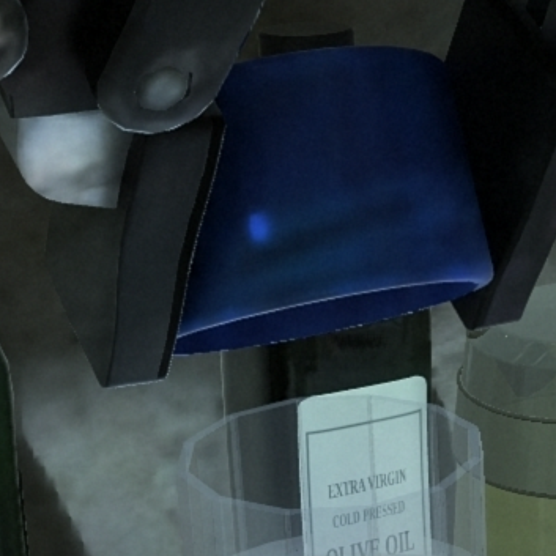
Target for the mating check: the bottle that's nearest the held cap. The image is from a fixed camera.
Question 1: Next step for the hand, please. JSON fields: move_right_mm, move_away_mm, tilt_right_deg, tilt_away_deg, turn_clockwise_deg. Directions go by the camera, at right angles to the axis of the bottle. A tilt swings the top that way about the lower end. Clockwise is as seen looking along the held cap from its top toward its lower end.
{"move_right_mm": 0.7, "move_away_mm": -0.2, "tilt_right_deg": 8, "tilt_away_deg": -24, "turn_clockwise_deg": 0}
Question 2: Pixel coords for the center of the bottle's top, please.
(330, 449)
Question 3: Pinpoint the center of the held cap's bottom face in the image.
(316, 319)
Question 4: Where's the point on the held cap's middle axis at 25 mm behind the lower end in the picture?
(272, 108)
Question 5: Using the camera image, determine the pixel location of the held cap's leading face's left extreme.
(135, 356)
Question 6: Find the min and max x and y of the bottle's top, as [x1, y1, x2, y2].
[177, 394, 483, 514]
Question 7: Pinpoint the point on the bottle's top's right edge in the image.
(485, 439)
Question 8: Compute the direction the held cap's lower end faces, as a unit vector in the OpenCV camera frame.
[0.21, 0.98, -0.06]
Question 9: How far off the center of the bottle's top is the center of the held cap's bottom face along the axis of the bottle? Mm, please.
16.1 mm
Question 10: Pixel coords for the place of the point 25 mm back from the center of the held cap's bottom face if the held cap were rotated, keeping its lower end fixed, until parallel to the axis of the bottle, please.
(303, 103)
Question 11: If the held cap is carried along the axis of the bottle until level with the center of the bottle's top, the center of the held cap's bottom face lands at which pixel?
(325, 449)
